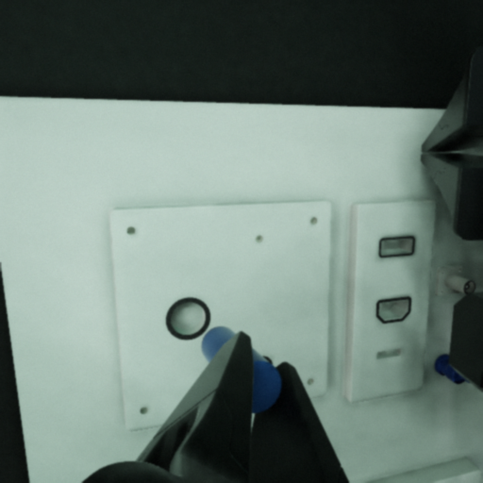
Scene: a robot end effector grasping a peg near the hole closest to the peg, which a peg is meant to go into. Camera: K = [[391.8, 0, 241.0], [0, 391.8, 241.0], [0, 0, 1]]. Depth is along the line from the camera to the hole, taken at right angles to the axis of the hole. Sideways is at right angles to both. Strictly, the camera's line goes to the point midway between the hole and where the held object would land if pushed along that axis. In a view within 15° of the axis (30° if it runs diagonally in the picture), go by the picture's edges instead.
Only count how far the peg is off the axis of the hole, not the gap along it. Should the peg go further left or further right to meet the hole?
left
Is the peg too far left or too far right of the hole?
right
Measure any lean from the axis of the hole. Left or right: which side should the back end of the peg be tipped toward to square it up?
Left
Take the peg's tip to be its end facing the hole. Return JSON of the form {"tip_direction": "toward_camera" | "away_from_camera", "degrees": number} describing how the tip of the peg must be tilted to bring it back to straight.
{"tip_direction": "toward_camera", "degrees": 8}
